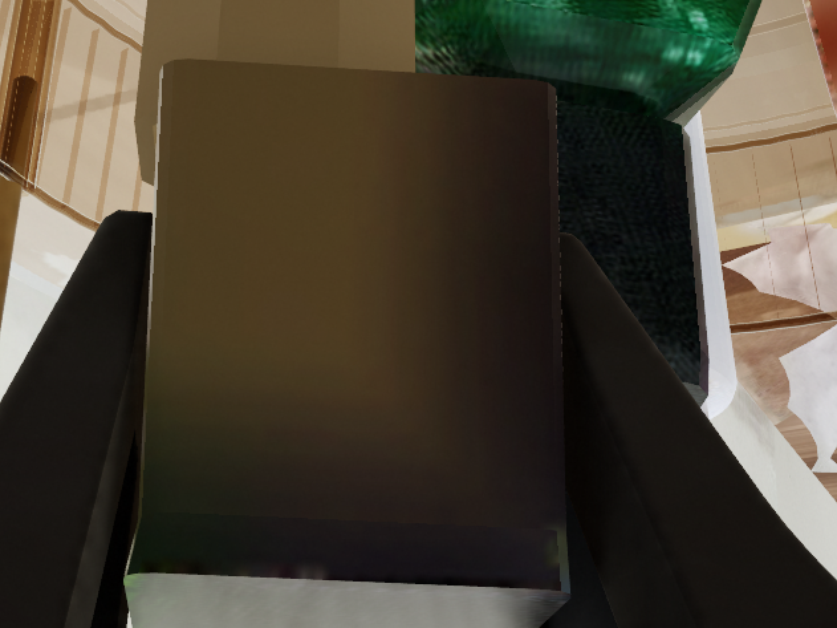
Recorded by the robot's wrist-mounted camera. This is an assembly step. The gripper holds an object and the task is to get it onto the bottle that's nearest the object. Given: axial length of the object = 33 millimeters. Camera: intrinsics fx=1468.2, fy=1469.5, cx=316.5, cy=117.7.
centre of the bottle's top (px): (274,157)
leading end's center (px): (342,173)
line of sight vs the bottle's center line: 59 deg
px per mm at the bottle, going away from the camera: 6.4
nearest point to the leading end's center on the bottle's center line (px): (272,190)
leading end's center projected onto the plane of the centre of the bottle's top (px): (342,139)
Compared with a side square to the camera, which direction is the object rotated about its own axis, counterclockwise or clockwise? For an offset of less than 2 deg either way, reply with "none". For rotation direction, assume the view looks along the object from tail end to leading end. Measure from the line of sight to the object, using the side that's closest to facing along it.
clockwise
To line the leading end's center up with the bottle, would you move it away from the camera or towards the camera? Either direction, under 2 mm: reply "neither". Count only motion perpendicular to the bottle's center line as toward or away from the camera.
away
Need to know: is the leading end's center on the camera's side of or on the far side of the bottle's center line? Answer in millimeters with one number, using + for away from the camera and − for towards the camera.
-3
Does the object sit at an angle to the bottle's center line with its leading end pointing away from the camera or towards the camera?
towards
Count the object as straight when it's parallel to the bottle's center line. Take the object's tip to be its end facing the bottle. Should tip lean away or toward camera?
away
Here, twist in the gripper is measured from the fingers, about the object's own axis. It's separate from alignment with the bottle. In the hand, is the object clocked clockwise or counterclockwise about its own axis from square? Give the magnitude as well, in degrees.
0 deg
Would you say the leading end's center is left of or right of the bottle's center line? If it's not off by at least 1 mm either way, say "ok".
right
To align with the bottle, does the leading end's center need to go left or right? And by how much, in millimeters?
5 mm left
